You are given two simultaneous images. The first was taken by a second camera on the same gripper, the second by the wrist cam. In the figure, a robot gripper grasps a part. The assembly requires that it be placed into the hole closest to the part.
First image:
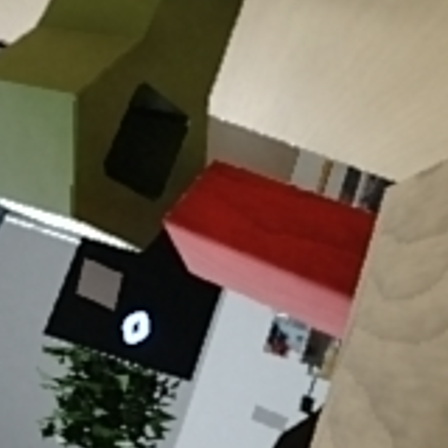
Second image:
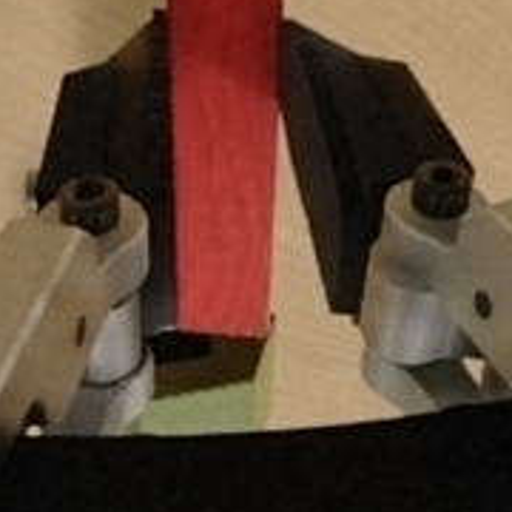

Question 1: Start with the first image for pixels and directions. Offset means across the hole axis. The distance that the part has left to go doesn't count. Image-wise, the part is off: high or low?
Low
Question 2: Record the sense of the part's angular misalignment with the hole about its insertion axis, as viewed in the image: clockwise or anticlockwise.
clockwise
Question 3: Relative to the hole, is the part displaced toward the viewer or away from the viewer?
Away from the viewer
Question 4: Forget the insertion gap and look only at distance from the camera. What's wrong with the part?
Too far from the camera.
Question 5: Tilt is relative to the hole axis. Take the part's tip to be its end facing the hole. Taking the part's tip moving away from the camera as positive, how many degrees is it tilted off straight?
2°
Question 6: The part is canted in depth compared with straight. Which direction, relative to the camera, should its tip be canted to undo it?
Toward the camera
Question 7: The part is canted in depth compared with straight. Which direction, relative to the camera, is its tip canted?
Away from the camera
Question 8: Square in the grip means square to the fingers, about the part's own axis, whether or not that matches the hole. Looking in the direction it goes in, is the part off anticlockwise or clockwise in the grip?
clockwise
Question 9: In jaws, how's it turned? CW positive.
+10°
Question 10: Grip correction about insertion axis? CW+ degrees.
-10°
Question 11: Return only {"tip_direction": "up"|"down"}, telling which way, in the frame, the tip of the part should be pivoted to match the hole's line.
{"tip_direction": "down"}
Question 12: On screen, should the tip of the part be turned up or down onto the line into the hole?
down
